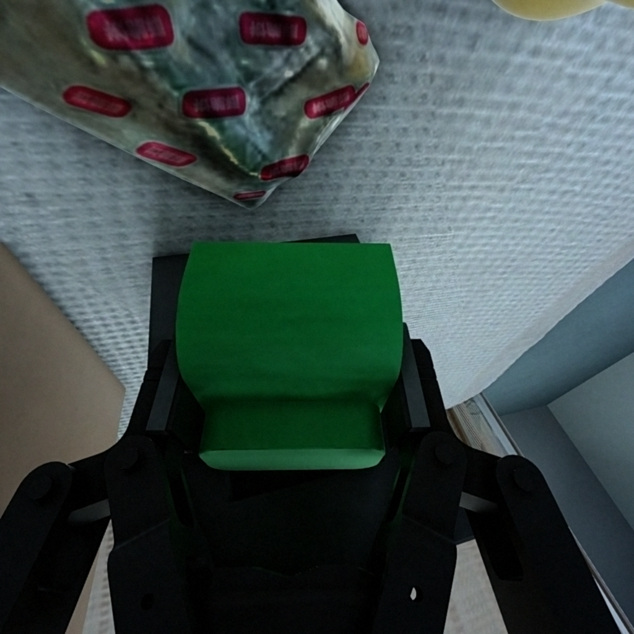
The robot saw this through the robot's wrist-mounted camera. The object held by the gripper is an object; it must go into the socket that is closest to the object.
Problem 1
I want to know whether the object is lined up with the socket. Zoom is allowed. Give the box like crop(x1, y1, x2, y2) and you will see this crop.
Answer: crop(150, 200, 450, 500)
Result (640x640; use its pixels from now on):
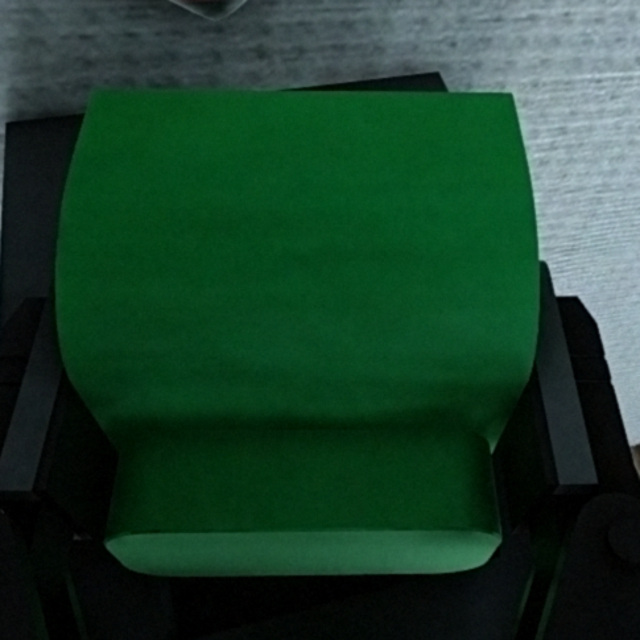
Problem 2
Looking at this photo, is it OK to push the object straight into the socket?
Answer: No. Tilt the object's rear end 2° right, pivoting on its leading end. Twist it 13° counterclockwise, as seen from its rear end. Move the object 3.2 mm toward the camera. Then push it straight in.
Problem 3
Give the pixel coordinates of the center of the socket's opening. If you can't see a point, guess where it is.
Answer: (310, 454)
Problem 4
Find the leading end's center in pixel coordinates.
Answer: (311, 428)
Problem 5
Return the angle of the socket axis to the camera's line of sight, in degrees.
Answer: 21
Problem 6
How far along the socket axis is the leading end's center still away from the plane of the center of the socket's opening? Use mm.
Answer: 5.1 mm
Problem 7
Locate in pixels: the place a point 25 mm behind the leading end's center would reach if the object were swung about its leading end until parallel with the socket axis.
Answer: (313, 369)
